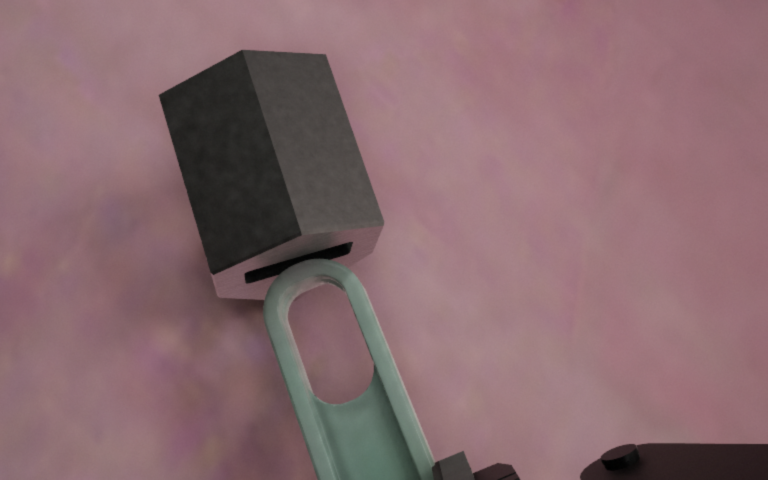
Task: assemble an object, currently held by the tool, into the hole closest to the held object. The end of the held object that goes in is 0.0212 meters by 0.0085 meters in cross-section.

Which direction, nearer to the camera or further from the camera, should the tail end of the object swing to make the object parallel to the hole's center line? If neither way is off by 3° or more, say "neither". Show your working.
If it were straight, the object would be seen about 77° from end-on
It's seen about 73° from end-on
Its tail end leans 77 - 73 = 4° nearer to the camera, so its leading end points further from the camera
Final answer: further

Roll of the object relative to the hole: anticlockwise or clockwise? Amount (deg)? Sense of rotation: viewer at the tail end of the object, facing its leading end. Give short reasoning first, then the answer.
Across its leading end, its midline runs from [275, 277] to [327, 256]
Matched to the hole, that would run from [274, 276] to [327, 258]
So it's rolled about 13° anticlockwise
Final answer: anticlockwise, 13°

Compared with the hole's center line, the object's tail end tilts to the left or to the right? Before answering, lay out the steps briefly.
Leading end at [301, 267]
30 mm back along its center line: [352, 405]
If it were straight, that would be at [346, 408]
The difference has a component of 7.2 px to the right
At about 5.15 px/mm, that's 7.2 / 5.15 = 1.4 mm
Its tail end leans asin(1.4 / 30) = 3° that way, so its leading end points to the left
Final answer: right

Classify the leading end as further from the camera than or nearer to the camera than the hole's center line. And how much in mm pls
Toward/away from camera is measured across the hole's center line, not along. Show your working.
Leading end at [301, 267], hole at [298, 262]
Gap along the axis ≈ 0.8 mm
Pushed straight in, it lands at [299, 263]
Its miss has a component of 0.9 px further from the camera
Scale that way ≈ 1.16 px/mm
Offset = 0.9 / 1.16 = 0.8 mm
Final answer: further, 0.8 mm
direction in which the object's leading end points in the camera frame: [-0.36, -0.89, 0.28]
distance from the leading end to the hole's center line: 0.8 mm
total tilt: 4°
